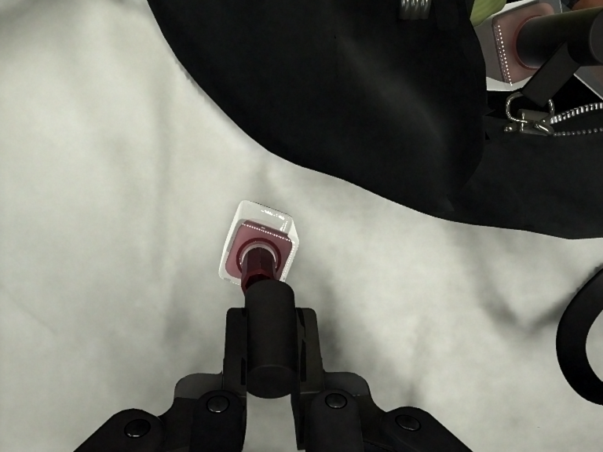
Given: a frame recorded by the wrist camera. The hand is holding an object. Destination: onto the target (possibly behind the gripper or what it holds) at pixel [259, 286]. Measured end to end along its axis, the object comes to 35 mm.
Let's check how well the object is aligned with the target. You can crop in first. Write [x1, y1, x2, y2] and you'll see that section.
[200, 270, 360, 430]
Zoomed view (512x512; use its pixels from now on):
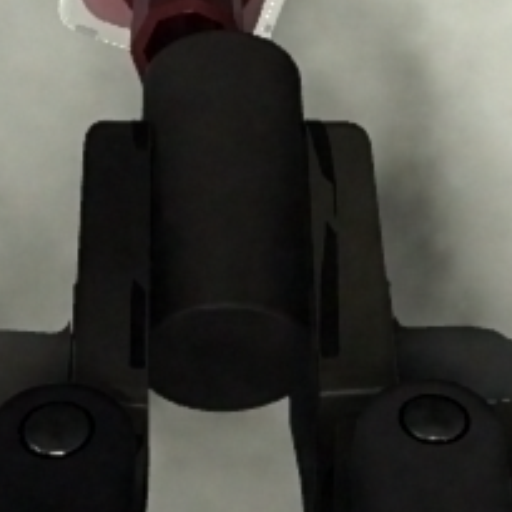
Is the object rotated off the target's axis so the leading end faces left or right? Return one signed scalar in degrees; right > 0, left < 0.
+1.3
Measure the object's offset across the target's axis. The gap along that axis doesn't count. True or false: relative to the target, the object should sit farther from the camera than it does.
False
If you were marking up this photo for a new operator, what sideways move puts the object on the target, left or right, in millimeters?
Left, 3 mm
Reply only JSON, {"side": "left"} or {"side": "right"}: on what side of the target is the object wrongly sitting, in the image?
{"side": "right"}
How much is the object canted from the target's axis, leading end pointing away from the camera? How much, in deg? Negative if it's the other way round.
-26.0
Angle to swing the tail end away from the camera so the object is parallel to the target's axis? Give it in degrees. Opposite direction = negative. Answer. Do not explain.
-26.0
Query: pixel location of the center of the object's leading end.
(222, 83)
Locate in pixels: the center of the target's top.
(188, 52)
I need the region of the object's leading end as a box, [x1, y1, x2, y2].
[142, 27, 300, 136]
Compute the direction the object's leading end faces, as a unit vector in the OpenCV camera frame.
[-0.06, -0.64, 0.77]
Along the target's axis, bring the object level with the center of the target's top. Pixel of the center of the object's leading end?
(221, 69)
